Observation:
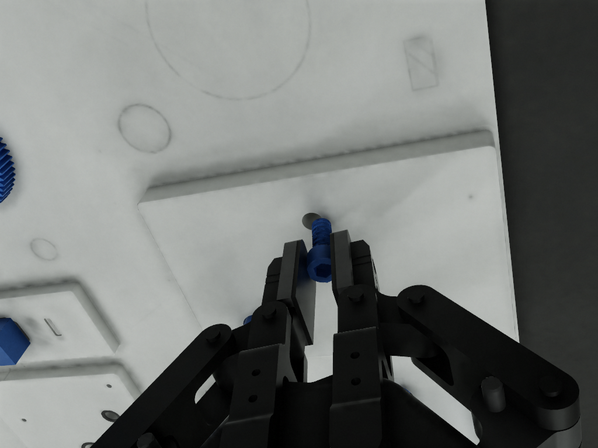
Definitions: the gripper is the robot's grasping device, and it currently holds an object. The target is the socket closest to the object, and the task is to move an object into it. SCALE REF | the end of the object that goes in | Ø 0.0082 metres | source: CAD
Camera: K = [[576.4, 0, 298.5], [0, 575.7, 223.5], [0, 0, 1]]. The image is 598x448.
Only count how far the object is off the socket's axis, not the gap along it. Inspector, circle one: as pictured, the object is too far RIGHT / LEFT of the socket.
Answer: Right

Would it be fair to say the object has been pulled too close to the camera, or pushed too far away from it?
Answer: pulled

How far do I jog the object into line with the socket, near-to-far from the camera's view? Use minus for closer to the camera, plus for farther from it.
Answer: +0.9 mm

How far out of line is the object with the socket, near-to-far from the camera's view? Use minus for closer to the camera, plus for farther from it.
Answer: -0.9 mm

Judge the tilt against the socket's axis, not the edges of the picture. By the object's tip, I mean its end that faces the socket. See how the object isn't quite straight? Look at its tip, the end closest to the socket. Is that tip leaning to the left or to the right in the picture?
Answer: Left
